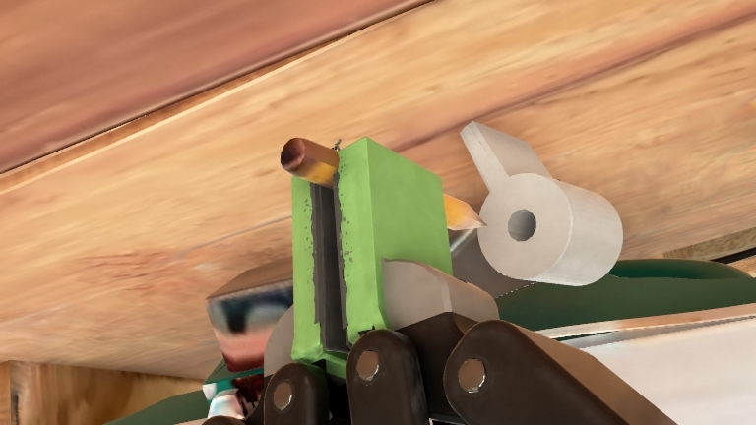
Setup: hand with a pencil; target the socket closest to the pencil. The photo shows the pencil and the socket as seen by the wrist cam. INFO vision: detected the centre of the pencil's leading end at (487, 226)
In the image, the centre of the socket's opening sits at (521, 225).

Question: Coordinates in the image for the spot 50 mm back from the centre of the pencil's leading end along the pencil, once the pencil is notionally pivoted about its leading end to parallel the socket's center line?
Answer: (348, 196)
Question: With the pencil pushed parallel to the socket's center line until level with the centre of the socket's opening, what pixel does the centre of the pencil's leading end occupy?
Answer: (517, 232)
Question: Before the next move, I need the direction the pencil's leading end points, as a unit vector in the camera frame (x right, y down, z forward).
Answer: [0.63, 0.21, 0.75]
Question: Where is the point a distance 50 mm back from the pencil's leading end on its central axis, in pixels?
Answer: (356, 177)
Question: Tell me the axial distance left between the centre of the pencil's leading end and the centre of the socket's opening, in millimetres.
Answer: 14.3 mm
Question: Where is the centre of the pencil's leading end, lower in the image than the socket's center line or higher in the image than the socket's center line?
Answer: lower
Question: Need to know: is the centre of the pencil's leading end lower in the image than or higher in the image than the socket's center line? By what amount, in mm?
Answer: lower, 2.1 mm
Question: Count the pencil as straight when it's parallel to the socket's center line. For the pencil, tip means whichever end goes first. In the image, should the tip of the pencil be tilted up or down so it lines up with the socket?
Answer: up
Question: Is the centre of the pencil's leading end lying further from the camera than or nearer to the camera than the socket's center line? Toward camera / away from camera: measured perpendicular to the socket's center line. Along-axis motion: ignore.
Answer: further
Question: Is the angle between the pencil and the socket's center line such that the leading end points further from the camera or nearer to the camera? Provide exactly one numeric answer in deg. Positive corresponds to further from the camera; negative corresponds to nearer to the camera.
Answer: 1
